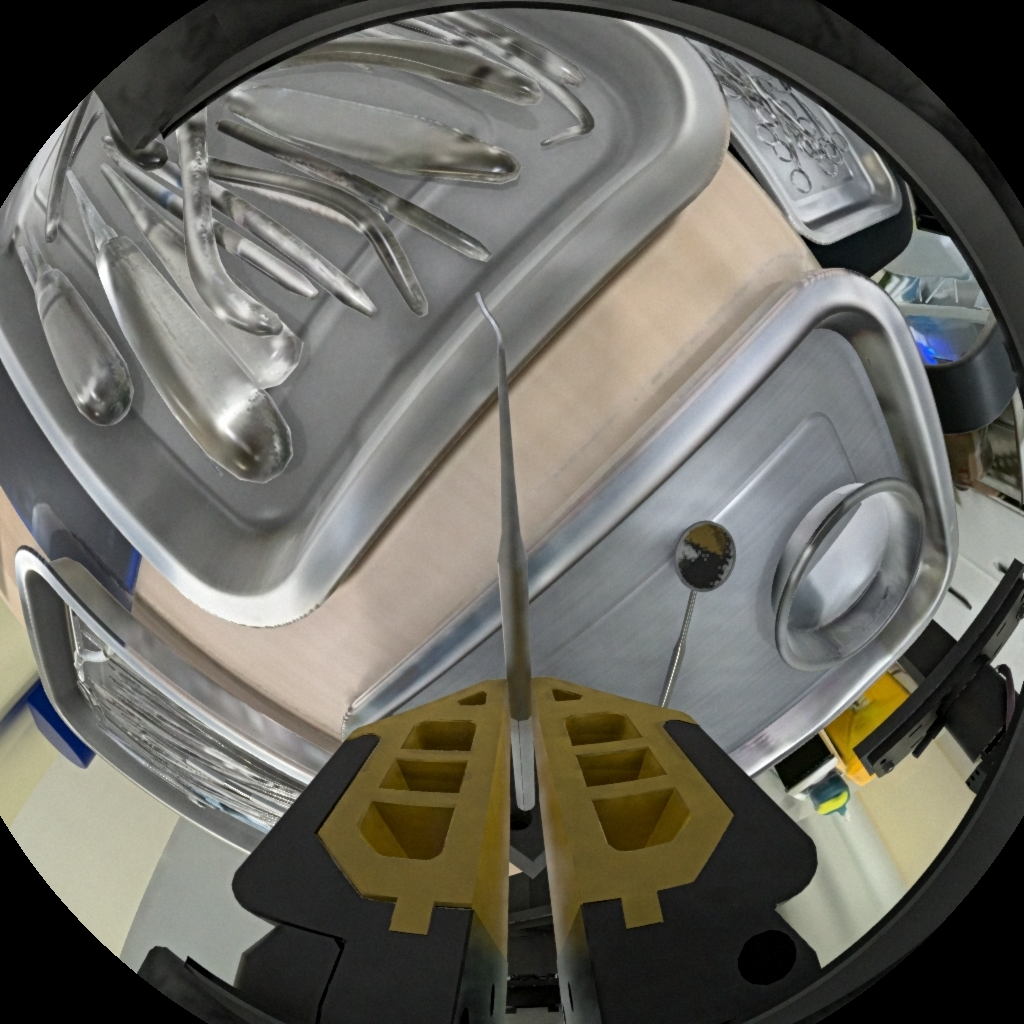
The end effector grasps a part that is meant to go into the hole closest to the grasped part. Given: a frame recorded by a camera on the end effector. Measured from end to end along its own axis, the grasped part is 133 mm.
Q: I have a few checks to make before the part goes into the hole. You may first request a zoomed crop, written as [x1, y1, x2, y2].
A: [450, 750, 560, 860]
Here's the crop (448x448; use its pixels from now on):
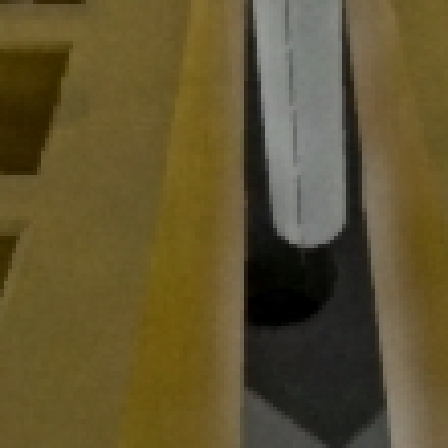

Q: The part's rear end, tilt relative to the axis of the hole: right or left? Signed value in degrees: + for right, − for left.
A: -0.6
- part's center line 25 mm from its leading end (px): (300, 58)
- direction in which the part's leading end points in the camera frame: [0.05, 0.92, 0.38]
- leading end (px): (309, 220)
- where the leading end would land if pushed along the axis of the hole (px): (311, 289)
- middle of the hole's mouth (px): (273, 274)

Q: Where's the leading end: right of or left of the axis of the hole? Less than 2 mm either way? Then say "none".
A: right

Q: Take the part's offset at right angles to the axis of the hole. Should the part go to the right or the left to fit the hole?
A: It should go to the left.
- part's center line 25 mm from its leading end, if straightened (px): (303, 56)
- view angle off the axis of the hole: 25.5°

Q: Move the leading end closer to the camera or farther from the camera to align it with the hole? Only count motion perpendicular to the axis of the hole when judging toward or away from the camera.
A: farther

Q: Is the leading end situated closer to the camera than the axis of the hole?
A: yes
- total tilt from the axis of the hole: 0.6°
